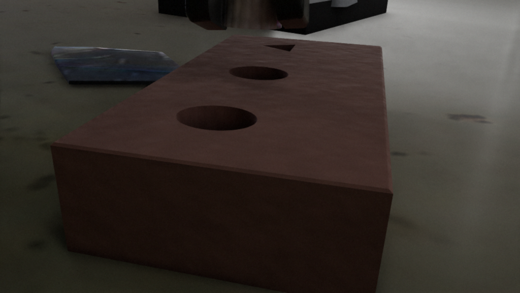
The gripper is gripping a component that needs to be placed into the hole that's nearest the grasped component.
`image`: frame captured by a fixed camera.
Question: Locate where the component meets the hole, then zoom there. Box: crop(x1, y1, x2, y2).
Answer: crop(180, 0, 320, 140)
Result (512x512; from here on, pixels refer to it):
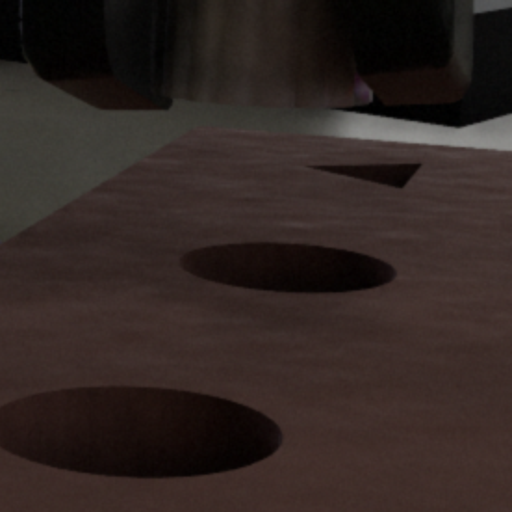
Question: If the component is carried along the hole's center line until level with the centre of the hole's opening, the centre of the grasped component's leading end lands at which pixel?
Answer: [253, 296]
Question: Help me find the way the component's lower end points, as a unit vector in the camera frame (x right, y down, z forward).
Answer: [-0.04, 0.93, 0.37]
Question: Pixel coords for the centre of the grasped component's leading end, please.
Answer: [259, 94]
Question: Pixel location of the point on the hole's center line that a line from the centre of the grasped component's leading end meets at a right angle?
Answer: [294, 77]
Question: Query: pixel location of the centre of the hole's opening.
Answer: [287, 266]
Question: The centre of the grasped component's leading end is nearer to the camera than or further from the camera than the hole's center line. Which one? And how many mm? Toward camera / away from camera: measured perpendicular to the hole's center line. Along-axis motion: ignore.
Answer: 10 mm nearer
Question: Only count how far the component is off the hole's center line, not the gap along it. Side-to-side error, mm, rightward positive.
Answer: -3 mm
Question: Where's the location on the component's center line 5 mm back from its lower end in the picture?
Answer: [261, 31]
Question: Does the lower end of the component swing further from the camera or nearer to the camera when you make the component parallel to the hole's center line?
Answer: further
